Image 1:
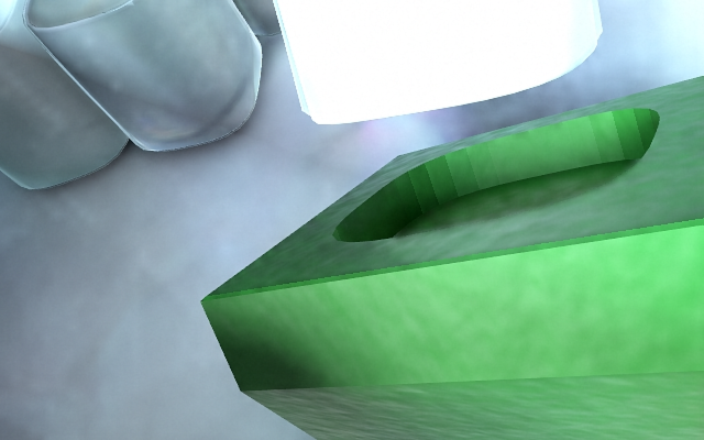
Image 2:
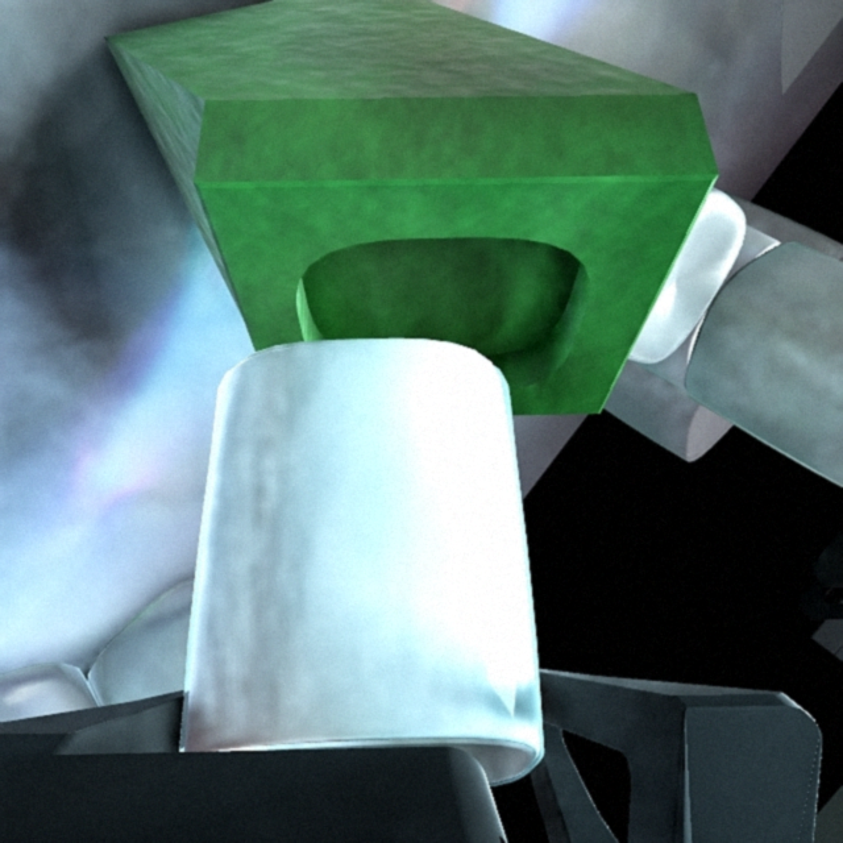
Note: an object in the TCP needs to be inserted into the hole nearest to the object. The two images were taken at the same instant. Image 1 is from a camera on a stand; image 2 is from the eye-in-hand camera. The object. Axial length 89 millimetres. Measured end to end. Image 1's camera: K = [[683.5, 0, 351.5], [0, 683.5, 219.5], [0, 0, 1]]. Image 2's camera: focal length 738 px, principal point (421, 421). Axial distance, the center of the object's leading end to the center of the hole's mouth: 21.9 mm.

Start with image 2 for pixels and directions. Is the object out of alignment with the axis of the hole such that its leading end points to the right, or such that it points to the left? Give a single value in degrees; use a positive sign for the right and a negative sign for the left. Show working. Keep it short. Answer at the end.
Leading end at (368, 421)
50 mm back along its center line: (367, 596)
If it were straight, that would be at (367, 603)
The difference has a component of 1.5 px to the right
At about 4.14 px/mm, that's 1.5 / 4.14 = 0.4 mm
Its tail end leans asin(0.4 / 50) = 0° that way
Final answer: 0
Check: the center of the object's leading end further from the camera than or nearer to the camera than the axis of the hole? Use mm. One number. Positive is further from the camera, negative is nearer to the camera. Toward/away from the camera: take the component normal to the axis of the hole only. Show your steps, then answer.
Image 2: leading end at (368, 421), hole at (441, 330)
Image 1: leading end at (455, 81), hole at (493, 170)
Let g be the gap along the axis, d the offset away from image 2's camera, and s the offset to the right in image 2
s ≈ -20.8 mm
In image 2 it looks 23.7 mm out along the axis: 0.84 g + 0.55 d + 0.03 s = 23.7
In image 1 it looks -2.5 mm across the axis (right is positive): -0.93 d - 0.37 s = -2.5
Solving: g = 21.8 mm, d = 11.0 mm
Final answer: 11.0
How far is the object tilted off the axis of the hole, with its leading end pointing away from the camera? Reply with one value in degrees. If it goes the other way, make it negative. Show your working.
If it were straight, the object would be seen about 64° from end-on
It's seen about 57° from end-on
Its tail end leans 64 - 57 = 7° nearer to the camera, so its leading end points further from the camera
Final answer: 7
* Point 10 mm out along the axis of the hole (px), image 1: (481, 133)
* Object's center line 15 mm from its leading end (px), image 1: (443, 27)
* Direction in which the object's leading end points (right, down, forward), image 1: [0.25, 0.92, 0.30]
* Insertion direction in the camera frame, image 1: [0.35, 0.91, 0.23]
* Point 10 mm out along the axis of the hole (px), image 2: (443, 361)
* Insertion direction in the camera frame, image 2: [-0.03, -0.90, 0.44]
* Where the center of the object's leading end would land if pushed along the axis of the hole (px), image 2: (368, 353)
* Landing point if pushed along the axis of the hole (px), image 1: (479, 155)
